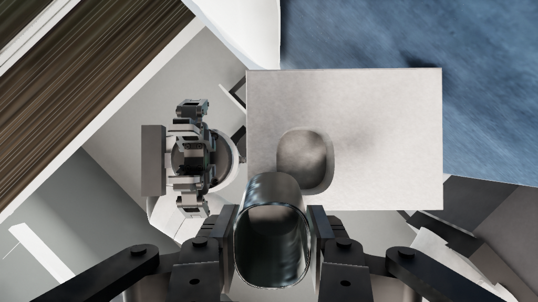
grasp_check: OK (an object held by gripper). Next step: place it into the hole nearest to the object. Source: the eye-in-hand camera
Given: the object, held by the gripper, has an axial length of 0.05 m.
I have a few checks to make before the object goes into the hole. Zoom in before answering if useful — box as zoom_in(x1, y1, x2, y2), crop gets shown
zoom_in(160, 22, 440, 302)
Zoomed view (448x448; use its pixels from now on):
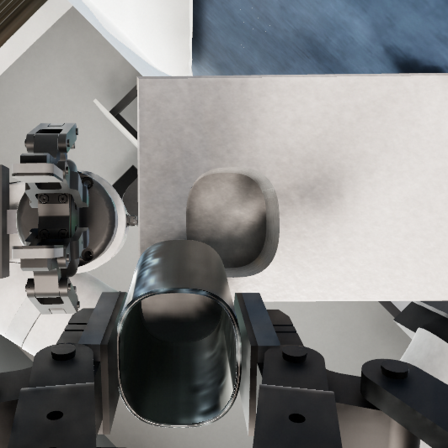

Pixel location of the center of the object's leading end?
(180, 291)

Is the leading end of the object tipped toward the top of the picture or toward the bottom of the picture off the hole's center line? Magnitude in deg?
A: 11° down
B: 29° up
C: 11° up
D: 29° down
C

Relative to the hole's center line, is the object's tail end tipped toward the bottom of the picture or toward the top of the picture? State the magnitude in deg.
11° down

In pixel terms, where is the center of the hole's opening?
(232, 222)

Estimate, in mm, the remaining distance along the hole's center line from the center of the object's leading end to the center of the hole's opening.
Can't tell exactly when looking along the axis: about 3 to 23 mm. A side view would settle it.

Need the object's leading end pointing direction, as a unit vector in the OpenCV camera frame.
[0.02, -0.19, 0.98]

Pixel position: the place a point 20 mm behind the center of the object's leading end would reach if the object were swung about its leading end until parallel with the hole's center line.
(180, 302)

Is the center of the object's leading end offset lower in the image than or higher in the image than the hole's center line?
lower

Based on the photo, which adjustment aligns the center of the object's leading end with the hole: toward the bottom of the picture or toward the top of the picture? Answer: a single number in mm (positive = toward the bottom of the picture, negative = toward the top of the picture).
-23

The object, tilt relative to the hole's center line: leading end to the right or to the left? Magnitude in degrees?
0°
